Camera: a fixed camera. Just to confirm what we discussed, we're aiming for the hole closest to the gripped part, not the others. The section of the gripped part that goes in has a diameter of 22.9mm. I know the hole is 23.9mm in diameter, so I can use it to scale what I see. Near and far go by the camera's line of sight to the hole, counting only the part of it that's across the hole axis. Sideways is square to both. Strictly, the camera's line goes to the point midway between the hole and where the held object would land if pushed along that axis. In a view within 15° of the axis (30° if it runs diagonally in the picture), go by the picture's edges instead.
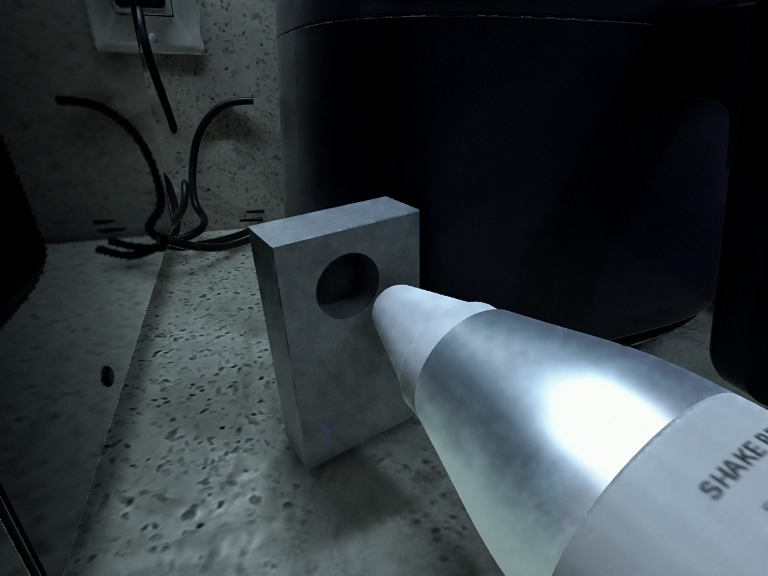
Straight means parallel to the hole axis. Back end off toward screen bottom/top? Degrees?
Toward screen bottom, 2°
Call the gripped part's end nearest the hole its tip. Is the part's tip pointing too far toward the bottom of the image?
No
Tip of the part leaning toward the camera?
No
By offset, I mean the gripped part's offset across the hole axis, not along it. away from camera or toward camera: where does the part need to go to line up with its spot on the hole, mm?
toward camera, 15 mm
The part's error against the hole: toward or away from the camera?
Away
